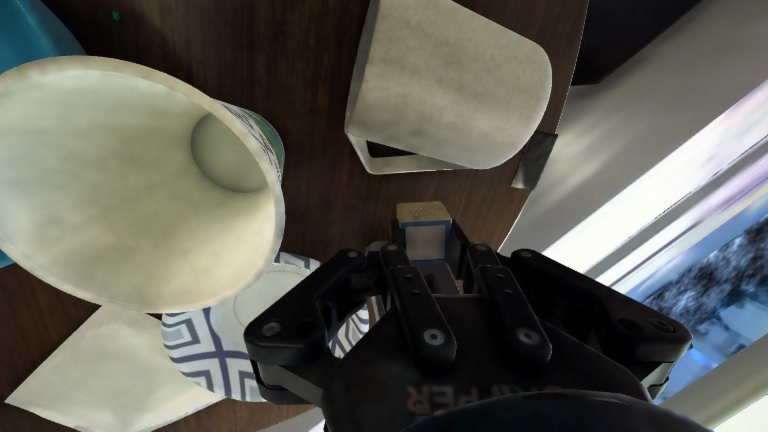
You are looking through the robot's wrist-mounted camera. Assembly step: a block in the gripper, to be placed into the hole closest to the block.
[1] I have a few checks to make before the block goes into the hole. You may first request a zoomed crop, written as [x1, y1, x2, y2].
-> [320, 180, 520, 380]
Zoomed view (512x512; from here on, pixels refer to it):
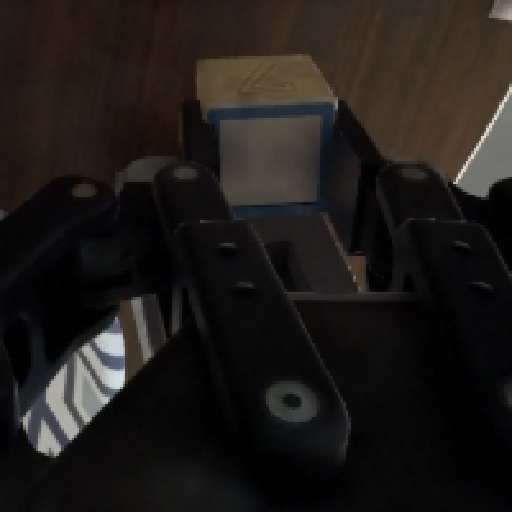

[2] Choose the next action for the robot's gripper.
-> Tilt the block's tail end 16° nearer to the camera, pivoting on its leading end. Turn it 9° anticlockwise, as seen from its tail end. Shift the block 19 mm nearer to the camera. Then guide it straight in.

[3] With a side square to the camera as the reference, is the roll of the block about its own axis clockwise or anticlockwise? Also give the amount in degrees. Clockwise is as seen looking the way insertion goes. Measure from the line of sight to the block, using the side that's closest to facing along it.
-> 10° anticlockwise
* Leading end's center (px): (260, 185)
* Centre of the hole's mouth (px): (250, 300)
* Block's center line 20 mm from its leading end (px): (261, 115)
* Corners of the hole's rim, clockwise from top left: (175, 261), (289, 238), (336, 343), (205, 372)
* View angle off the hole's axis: 34°
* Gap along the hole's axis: 23 mm
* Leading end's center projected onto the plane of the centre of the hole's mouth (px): (257, 242)
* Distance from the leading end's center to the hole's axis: 19 mm
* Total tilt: 16°
